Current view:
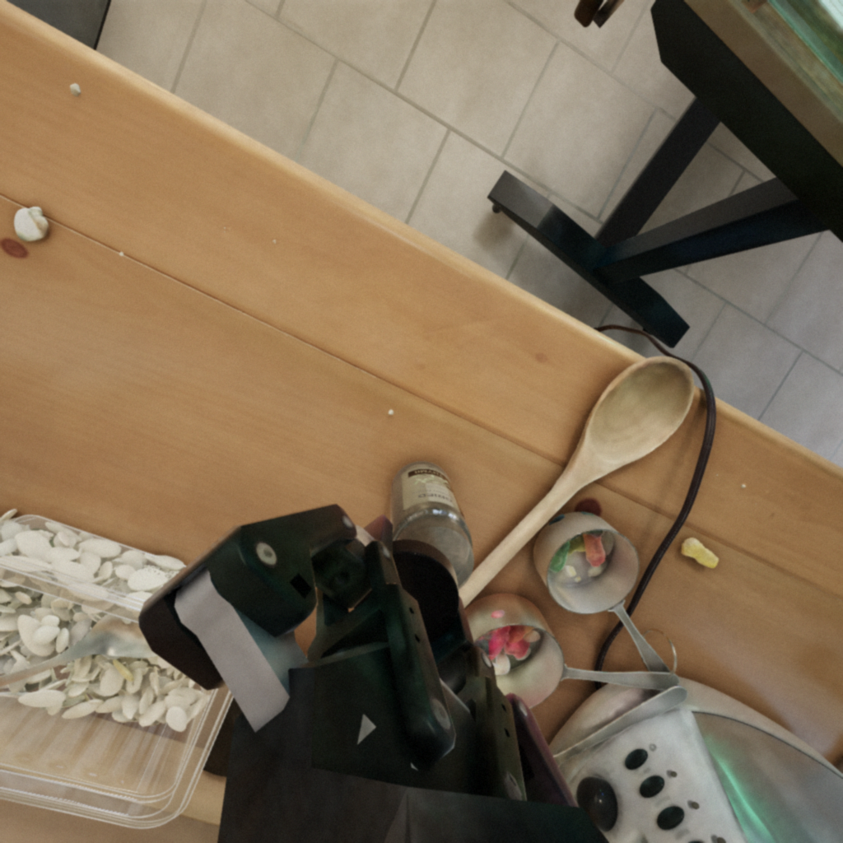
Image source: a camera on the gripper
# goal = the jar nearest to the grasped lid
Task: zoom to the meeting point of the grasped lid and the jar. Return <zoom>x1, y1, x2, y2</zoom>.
<zoom>300, 470, 510, 680</zoom>
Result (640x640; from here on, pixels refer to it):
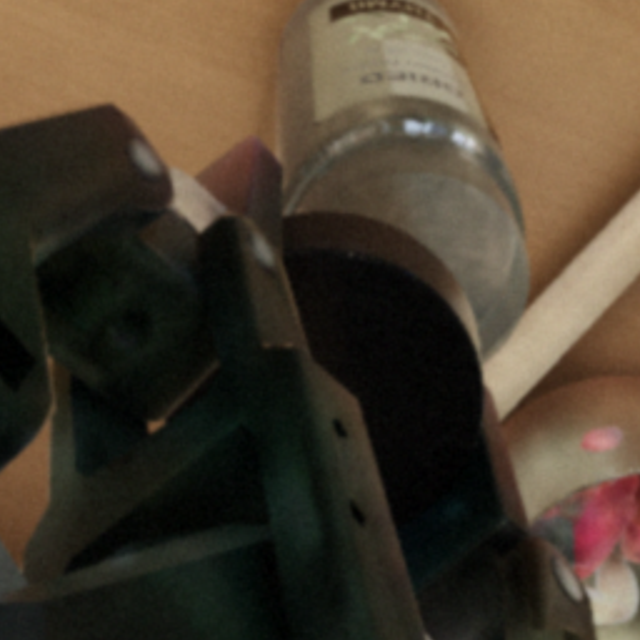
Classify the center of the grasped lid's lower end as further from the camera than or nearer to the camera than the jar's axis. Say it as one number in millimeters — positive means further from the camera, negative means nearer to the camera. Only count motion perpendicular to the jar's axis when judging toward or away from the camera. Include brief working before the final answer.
Leading end at (325, 354), jar at (409, 284)
Gap along the axis ≈ 5.8 mm
Pushed straight on, it lands at (324, 328)
Its miss has a component of 32.2 px further from the camera
Scale that way ≈ 6.11 px/mm
Offset = 32.2 / 6.11 = 5.3 mm
=> +5.3
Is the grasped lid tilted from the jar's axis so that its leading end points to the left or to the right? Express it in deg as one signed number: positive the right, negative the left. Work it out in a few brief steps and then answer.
Leading end at (325, 354)
10 mm back along its center line: (323, 398)
If it were straight, that would be at (328, 401)
The difference has a component of 5.0 px to the left
At about 7.54 px/mm, that's 5.0 / 7.54 = 0.7 mm
Its tail end leans asin(0.7 / 10) = 4° that way, so its leading end points to the right
=> +4
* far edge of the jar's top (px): (420, 391)
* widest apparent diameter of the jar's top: 244 px
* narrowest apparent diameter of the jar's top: 217 px
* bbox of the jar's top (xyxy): [287, 172, 529, 392]
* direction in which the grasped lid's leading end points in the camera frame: [0.00, -0.16, 0.99]
